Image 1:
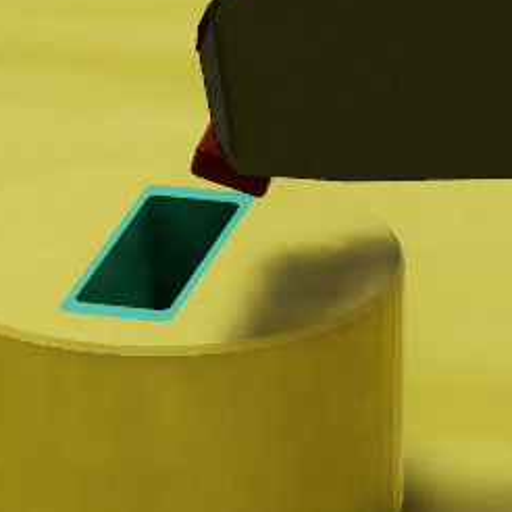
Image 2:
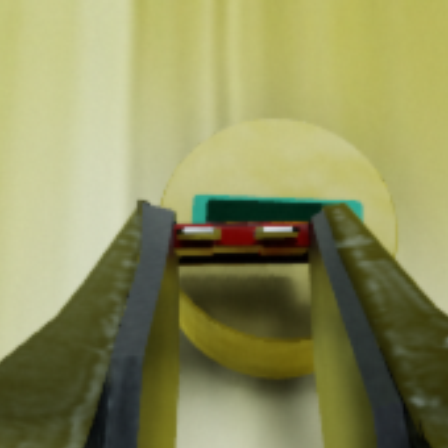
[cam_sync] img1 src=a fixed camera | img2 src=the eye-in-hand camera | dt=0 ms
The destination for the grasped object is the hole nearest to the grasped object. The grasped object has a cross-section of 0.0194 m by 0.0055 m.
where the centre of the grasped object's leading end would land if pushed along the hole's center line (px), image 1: [251, 293]

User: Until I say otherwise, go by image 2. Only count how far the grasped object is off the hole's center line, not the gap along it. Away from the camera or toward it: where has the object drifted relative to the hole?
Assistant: Toward it

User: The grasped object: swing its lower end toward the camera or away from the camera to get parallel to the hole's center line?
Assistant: toward

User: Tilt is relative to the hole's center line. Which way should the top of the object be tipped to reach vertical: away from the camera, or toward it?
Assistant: away

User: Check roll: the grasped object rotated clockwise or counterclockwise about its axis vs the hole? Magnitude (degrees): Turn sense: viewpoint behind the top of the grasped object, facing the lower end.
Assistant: counterclockwise, 4°

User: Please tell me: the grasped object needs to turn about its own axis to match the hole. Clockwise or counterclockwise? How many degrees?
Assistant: clockwise, 4°
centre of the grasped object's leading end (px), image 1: [251, 136]
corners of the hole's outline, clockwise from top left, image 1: [150, 194], [242, 203], [168, 311], [72, 301]
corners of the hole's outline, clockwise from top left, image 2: [206, 198], [349, 204], [349, 248], [204, 242]
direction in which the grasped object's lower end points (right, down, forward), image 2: [0.05, 0.25, 0.97]
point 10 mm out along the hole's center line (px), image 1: [158, 119]
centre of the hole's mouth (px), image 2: [277, 223]

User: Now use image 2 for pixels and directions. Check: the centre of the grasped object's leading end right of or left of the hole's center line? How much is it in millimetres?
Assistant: left, 5.5 mm

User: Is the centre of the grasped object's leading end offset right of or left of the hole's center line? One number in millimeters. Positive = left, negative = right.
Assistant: +5.5
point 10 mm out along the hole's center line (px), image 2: [280, 195]
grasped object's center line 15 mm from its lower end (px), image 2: [237, 233]
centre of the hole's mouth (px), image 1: [158, 251]
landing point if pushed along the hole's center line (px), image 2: [235, 275]
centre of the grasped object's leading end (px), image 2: [236, 244]
